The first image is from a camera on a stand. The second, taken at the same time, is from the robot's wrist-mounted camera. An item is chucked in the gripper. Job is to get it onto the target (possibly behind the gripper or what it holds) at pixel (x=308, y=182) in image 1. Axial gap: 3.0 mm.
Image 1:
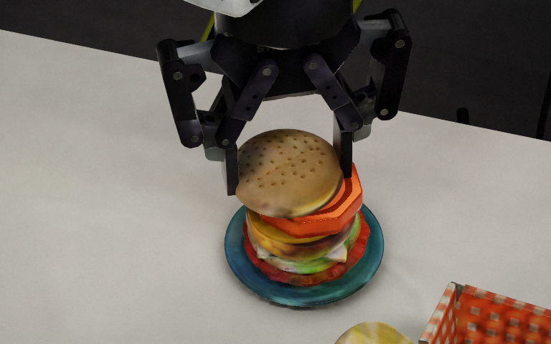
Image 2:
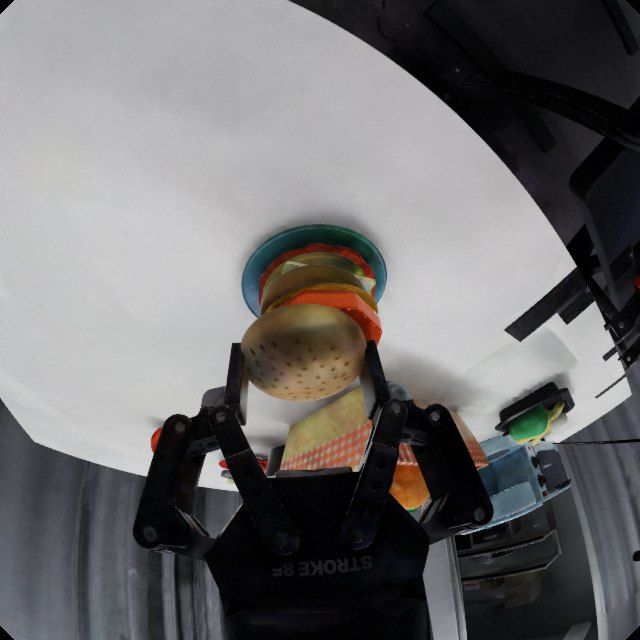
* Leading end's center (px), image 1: (286, 179)
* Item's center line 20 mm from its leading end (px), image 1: (285, 154)
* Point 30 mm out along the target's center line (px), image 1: (309, 147)
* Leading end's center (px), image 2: (302, 349)
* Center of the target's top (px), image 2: (325, 347)
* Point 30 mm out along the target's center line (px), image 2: (331, 394)
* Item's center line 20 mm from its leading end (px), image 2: (304, 379)
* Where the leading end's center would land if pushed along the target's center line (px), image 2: (302, 345)
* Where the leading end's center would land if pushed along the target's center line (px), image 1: (286, 183)
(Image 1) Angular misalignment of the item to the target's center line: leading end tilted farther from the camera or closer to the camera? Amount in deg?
Closer, 4°
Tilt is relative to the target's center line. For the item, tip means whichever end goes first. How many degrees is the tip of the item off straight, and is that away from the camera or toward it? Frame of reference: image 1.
4°, toward the camera
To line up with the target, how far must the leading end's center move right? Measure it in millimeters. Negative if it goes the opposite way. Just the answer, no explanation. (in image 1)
13.2
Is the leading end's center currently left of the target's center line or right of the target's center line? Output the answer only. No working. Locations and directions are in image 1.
Left
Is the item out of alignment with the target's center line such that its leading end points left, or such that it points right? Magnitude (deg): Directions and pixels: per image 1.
Right, 1°
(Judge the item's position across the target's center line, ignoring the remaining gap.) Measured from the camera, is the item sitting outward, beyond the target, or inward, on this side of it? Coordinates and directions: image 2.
Inward
